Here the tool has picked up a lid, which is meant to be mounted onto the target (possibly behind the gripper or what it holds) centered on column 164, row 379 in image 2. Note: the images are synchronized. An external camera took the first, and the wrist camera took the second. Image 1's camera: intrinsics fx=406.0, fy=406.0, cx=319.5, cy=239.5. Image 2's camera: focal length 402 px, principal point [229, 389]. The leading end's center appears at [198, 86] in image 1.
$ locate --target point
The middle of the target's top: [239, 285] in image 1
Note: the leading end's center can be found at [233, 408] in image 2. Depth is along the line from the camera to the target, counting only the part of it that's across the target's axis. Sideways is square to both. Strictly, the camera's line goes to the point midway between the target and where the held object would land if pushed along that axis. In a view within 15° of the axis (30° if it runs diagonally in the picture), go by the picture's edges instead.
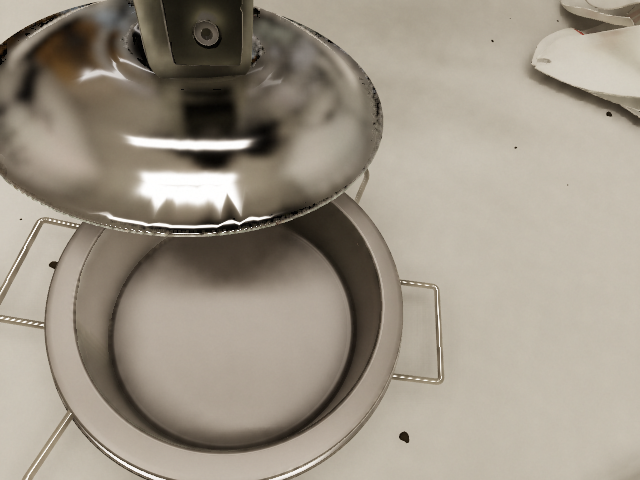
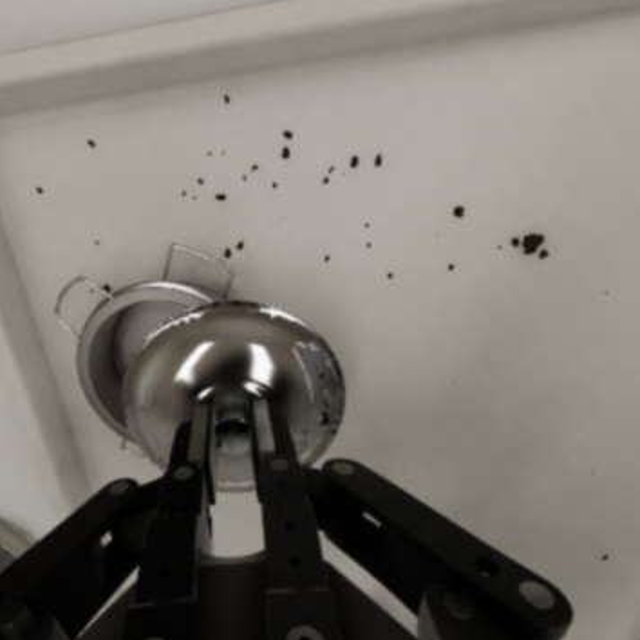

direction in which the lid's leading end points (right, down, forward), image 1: [-0.17, 0.60, 0.78]
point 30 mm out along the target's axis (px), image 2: [146, 407]
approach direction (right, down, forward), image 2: [0.14, -0.46, 0.88]
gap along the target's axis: 34 mm
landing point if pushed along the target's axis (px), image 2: [242, 375]
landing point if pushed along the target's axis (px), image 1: [206, 171]
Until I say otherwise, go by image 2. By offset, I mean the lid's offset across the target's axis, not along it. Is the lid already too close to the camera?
Yes
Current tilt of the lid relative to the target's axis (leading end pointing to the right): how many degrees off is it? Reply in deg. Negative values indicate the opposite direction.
-8
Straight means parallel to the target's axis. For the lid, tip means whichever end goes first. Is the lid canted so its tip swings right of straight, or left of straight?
Left
